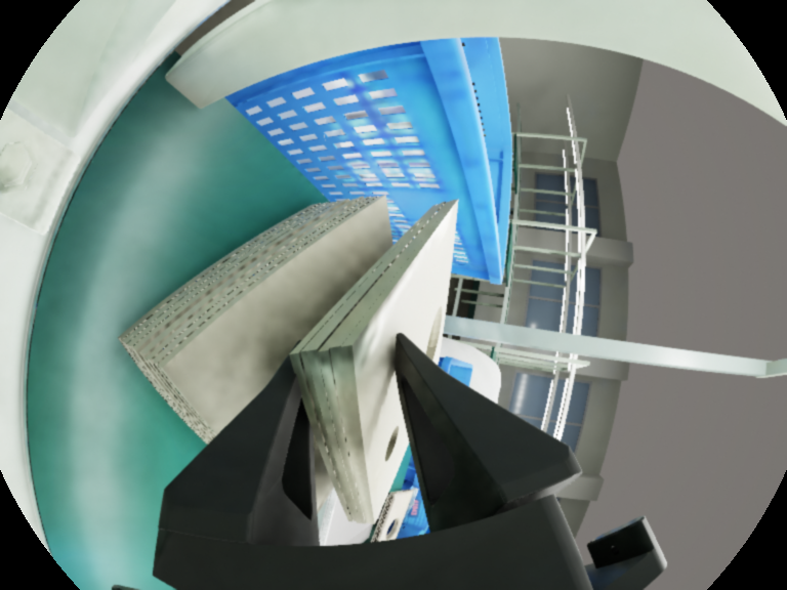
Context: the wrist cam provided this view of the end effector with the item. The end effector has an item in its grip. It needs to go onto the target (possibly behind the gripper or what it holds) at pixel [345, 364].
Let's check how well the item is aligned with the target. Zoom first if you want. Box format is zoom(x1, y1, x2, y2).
zoom(110, 70, 600, 560)
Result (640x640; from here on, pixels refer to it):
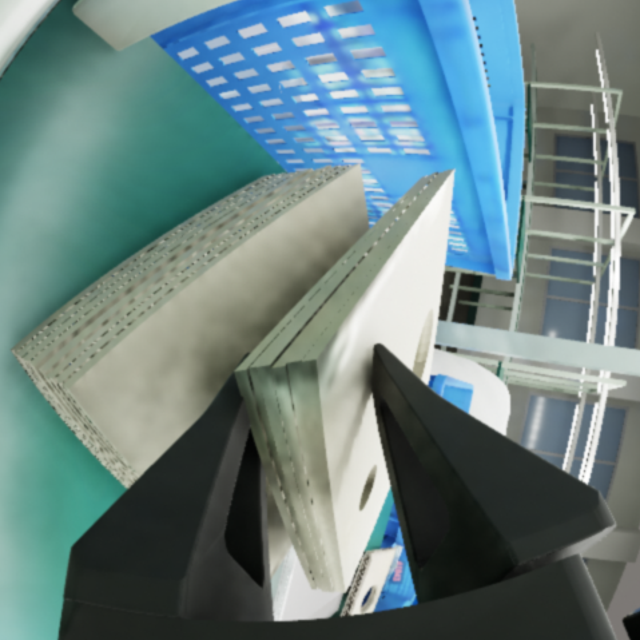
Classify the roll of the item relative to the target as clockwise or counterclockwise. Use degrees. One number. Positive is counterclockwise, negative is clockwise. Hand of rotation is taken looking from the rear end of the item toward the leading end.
-5.3
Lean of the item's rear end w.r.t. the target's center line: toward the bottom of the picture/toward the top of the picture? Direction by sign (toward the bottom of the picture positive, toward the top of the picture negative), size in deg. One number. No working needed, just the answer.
0.5
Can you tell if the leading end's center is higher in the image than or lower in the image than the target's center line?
Higher
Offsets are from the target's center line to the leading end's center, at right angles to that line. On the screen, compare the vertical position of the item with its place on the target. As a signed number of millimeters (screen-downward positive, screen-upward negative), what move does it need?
+9 mm
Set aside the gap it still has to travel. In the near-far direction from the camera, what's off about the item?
It's too far from the camera.
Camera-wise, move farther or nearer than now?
Nearer
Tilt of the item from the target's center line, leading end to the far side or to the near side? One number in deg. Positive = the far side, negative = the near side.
-8.4
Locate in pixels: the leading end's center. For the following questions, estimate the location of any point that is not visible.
(369, 381)
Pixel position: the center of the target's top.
(307, 384)
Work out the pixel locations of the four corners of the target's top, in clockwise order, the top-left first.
(67, 389), (360, 162), (391, 376), (267, 584)
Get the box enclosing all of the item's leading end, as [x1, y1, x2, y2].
[233, 175, 422, 589]
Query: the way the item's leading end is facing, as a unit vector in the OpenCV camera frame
[-0.94, -0.19, 0.28]
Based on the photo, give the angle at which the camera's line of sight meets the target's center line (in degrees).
59.4 degrees
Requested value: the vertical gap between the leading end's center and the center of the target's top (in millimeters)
25 mm
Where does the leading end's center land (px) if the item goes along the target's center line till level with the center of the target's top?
(326, 370)
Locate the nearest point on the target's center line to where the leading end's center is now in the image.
(353, 396)
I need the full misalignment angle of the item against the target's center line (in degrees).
8.5 degrees
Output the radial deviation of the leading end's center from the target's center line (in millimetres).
17 mm
